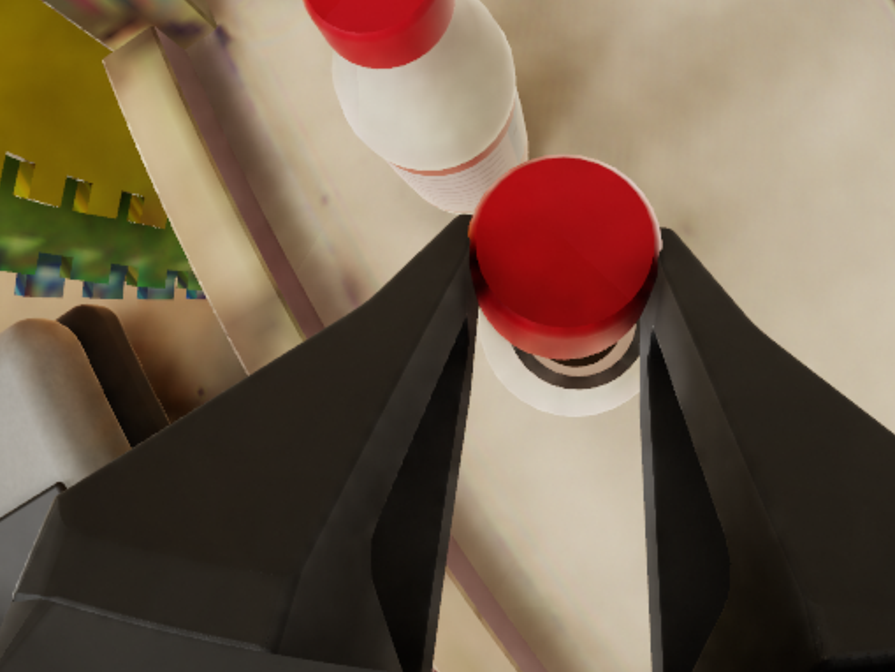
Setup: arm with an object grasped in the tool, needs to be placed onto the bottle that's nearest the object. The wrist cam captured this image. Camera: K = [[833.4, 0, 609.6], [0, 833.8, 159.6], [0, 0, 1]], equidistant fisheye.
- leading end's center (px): (562, 271)
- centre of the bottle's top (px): (578, 318)
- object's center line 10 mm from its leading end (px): (564, 250)
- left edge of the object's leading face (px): (472, 269)
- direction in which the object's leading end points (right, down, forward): [-0.08, 0.40, 0.91]
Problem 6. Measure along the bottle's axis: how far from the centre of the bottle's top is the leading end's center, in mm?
Unclear when looking along the axis: about 0 to 12 mm. A side view would settle it.
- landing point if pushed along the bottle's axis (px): (562, 274)
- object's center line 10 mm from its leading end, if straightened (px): (562, 266)
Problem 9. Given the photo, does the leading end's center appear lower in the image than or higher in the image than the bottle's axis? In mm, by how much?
higher, 6.4 mm
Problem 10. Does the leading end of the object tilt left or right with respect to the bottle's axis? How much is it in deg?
left, 1 deg
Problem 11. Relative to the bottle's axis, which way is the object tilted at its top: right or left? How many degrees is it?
right, 1 deg
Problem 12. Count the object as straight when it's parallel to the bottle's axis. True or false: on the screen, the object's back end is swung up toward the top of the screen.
True
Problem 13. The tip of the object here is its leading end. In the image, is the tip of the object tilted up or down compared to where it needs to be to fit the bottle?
down
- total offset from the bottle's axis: 6.8 mm
